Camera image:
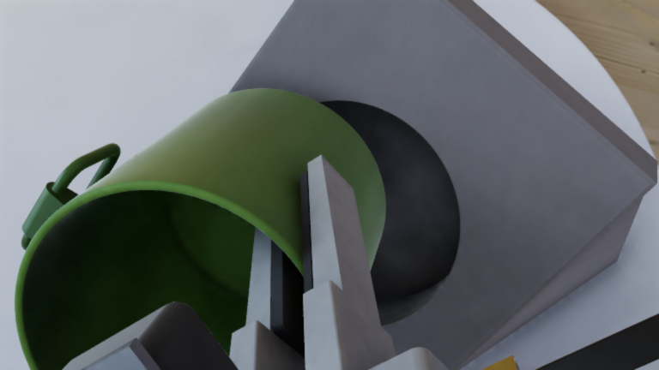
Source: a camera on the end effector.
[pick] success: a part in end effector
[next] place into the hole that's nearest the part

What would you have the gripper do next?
Swing the part's tail end 11 deg left and 6 deg up in the image, pivoting on its leading end. Shift the part 22.2 mm right and 6.0 mm down in the image. Then push it straight in.

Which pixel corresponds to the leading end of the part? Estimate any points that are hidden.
(271, 200)

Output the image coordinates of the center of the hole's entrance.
(344, 217)

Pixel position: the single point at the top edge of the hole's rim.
(344, 100)

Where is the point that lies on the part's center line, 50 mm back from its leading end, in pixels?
(224, 265)

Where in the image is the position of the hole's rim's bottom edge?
(343, 326)

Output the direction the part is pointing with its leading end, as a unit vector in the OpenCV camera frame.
[0.19, -0.34, 0.92]

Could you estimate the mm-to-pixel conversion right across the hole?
2.8

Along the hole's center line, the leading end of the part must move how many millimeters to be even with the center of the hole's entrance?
9.3 mm

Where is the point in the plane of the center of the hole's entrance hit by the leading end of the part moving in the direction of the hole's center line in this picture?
(283, 194)

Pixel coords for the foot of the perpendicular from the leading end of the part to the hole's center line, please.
(333, 225)

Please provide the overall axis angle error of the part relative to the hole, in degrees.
13 deg
